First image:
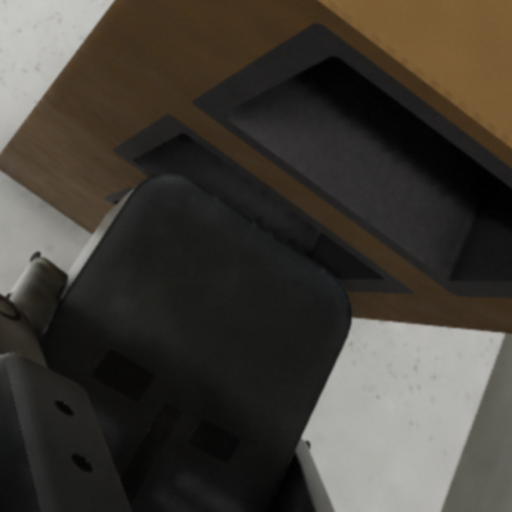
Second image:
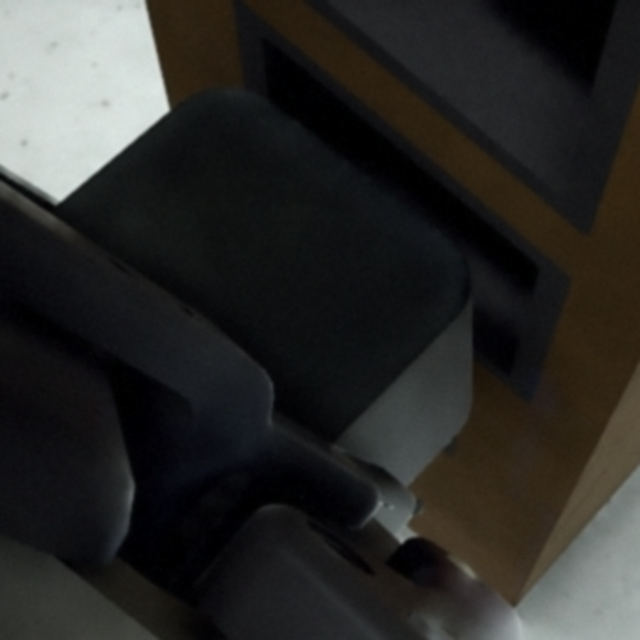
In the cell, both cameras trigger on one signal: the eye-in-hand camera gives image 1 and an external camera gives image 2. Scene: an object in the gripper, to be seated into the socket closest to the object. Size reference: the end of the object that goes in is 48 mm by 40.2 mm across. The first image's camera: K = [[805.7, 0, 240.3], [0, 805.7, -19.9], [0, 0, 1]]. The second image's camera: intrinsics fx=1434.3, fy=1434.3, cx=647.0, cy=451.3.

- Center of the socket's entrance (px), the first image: (247, 214)
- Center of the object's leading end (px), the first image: (235, 235)
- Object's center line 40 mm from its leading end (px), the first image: (127, 425)
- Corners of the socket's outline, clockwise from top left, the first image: (130, 159), (183, 132), (387, 279), (297, 278)
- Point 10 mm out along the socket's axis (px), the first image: (223, 256)
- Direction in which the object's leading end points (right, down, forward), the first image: [0.50, -0.73, 0.47]
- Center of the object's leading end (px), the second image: (371, 241)
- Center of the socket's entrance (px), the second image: (396, 220)
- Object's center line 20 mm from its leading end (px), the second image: (272, 335)
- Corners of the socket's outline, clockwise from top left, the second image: (261, 33), (541, 267), (509, 377), (276, 181)
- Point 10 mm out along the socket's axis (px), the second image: (348, 265)
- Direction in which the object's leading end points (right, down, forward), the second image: [0.62, -0.70, 0.36]
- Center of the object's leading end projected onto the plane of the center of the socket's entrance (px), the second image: (395, 218)
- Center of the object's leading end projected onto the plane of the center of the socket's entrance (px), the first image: (247, 213)

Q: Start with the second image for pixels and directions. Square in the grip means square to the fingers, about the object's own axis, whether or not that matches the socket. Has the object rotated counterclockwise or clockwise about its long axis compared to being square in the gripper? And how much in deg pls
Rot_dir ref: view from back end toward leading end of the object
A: Counterclockwise, 1 degree

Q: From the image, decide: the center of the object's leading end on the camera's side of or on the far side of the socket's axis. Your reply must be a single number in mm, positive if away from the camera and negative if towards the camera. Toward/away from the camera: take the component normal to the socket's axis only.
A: -0.4

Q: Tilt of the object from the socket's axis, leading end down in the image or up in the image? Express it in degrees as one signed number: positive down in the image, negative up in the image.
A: 0

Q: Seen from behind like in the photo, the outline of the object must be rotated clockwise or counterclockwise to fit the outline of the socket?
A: clockwise

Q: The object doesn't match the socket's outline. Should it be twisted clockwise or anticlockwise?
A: clockwise

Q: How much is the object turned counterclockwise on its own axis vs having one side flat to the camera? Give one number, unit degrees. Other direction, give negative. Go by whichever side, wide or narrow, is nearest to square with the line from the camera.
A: 23
